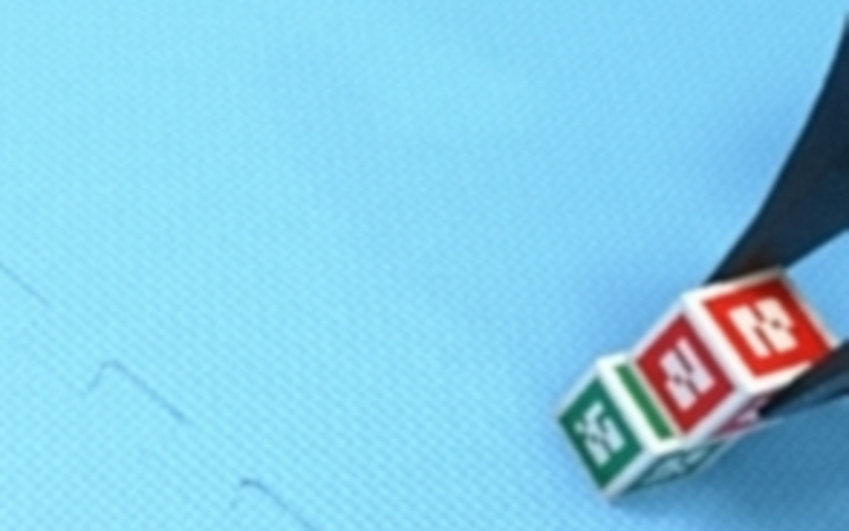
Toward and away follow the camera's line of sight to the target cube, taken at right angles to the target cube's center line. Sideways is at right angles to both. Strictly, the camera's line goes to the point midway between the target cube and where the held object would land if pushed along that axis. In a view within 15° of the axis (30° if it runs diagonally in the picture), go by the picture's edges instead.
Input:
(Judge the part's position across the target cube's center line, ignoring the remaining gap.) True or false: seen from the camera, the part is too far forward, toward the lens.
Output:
False

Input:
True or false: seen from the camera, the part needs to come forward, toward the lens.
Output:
True

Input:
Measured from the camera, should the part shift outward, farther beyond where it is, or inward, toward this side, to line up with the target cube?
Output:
Inward
